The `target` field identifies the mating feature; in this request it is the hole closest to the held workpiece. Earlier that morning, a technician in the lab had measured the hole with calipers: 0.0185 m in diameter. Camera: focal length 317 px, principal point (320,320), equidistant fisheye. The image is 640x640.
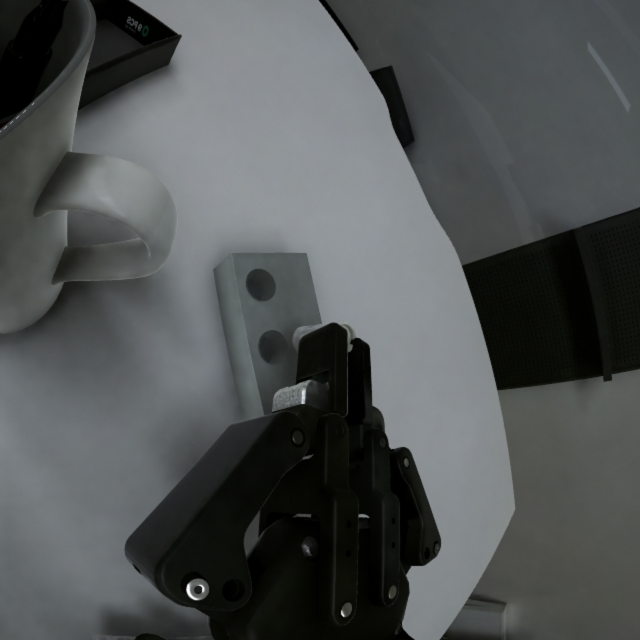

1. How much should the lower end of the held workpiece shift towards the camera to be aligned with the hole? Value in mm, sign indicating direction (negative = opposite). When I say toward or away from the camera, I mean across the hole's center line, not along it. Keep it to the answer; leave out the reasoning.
+4.5
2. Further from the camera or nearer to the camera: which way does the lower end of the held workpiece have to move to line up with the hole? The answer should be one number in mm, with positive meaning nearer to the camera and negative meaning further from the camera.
+4.5
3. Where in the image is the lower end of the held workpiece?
(303,341)
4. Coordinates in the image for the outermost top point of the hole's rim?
(269,330)
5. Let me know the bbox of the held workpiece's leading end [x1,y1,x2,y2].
[292, 326, 314, 355]
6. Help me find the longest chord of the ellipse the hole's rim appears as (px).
35 px
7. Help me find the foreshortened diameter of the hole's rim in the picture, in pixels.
30 px
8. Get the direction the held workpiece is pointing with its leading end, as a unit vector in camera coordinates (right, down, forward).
[-0.68, 0.11, 0.73]
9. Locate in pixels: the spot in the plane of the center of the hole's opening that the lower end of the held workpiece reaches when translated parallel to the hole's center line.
(280,346)
